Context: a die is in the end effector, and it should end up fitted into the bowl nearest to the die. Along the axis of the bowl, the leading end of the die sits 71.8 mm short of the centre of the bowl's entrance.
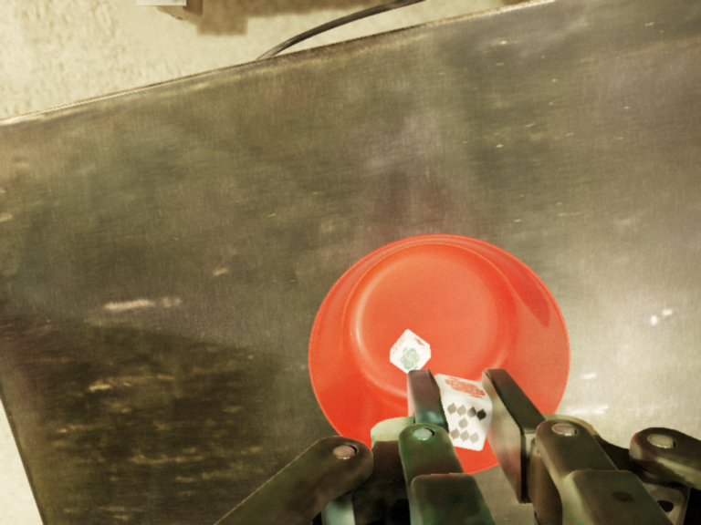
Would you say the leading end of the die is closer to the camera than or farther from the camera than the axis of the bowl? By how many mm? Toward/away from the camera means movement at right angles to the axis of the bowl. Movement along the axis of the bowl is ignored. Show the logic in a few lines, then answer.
Leading end at [452, 399], bowl at [434, 361]
Gap along the axis ≈ 71.8 mm
Pushed straight in, it lands at [440, 325]
Its miss has a component of 35.9 px closer to the camera
Scale that way ≈ 2.08 px/mm
Offset = 35.9 / 2.08 = 17.3 mm
Answer: 17.3 mm closer
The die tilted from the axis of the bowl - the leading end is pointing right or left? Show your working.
Leading end at [452, 399]
10 mm back along its center line: [458, 414]
If it were straight, that would be at [455, 415]
The difference has a component of 3.6 px right
At about 3.35 px/mm, that's 3.6 / 3.35 = 1.1 mm
Its tail end leans asin(1.1 / 10) = 6° that way, so its leading end points left
Answer: Left
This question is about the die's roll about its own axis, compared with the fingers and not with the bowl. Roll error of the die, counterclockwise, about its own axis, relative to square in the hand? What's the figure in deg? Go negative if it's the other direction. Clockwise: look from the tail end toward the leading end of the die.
-14
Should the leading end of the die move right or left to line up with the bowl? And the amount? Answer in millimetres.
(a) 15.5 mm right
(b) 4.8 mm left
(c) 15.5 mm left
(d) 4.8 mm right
b
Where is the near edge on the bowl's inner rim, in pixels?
[417, 237]
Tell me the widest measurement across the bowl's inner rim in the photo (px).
256
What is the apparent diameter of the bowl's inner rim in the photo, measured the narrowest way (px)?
237
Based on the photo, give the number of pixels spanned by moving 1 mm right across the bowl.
2.2
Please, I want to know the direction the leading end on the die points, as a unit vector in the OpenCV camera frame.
[0.01, -0.19, 0.98]
